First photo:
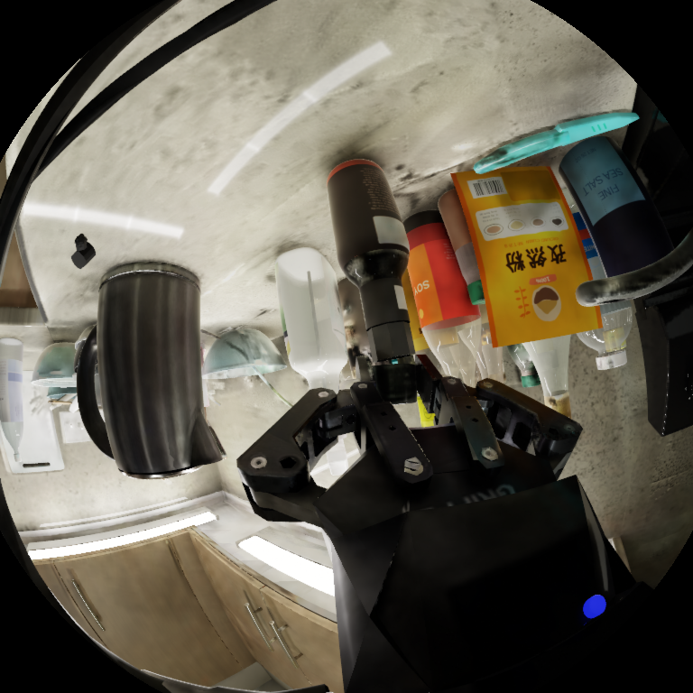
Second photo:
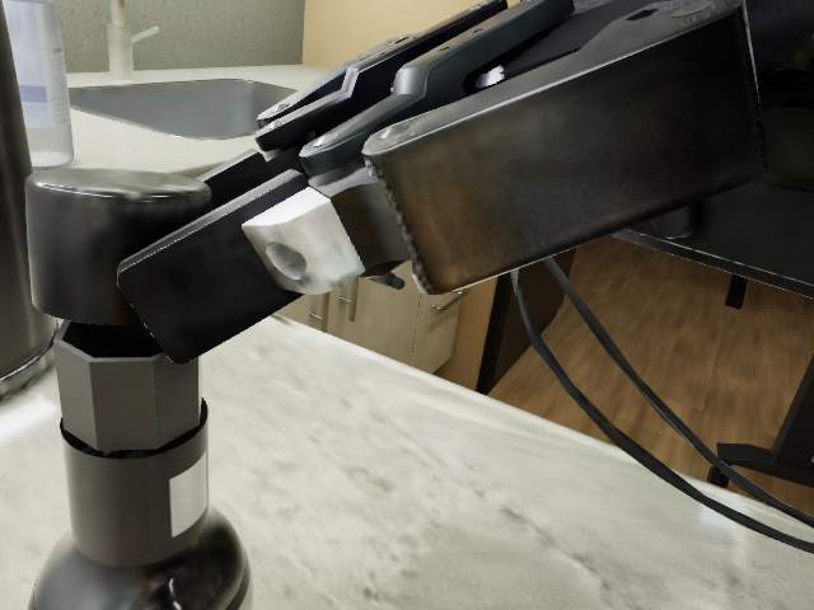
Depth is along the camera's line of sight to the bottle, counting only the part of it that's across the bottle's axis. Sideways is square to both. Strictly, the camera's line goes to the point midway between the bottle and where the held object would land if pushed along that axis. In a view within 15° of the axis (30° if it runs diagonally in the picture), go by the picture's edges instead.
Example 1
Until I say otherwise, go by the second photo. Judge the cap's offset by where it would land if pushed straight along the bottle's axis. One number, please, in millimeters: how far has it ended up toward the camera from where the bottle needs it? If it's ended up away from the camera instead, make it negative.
-3.6 mm

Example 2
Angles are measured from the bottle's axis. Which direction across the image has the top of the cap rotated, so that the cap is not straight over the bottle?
Right

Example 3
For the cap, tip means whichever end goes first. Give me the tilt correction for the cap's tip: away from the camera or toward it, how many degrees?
Away from the camera, 7.5°

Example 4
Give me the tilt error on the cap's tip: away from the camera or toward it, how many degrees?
Toward the camera, 7.5°

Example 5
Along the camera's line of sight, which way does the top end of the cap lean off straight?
Away from the camera
